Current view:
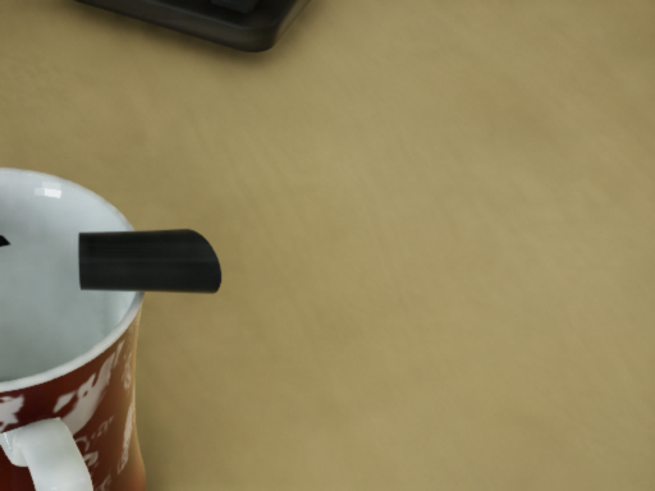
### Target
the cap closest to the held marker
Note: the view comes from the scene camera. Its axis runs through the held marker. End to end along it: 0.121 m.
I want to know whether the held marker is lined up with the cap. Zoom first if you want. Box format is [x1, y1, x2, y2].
[0, 180, 170, 350]
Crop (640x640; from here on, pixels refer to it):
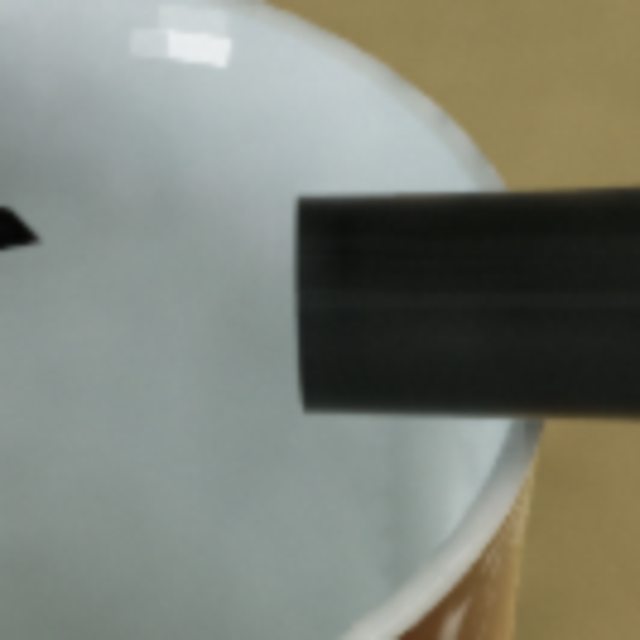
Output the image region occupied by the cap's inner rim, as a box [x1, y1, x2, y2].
[295, 209, 302, 400]
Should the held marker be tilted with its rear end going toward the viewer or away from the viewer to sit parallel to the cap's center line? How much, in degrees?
12 degrees away
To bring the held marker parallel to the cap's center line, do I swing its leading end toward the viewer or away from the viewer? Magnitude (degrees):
12 degrees toward
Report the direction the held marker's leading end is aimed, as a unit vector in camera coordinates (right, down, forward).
[0.91, 0.30, 0.30]
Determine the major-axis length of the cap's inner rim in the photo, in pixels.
191
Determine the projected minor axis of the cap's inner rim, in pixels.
7
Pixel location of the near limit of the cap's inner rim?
(296, 305)
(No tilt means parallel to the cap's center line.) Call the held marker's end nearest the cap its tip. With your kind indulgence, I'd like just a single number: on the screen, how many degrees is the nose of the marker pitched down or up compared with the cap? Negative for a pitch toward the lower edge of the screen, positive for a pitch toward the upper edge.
-18°
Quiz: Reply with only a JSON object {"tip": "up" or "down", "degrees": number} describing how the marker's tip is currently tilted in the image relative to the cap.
{"tip": "down", "degrees": 18}
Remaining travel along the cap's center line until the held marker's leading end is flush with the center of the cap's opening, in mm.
18.4 mm
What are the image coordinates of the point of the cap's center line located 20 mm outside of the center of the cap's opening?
(19, 310)
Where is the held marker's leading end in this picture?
(43, 242)
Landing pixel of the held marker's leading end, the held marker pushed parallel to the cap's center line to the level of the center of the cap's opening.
(299, 237)
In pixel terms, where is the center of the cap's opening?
(299, 305)
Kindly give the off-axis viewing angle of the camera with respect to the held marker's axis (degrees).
82
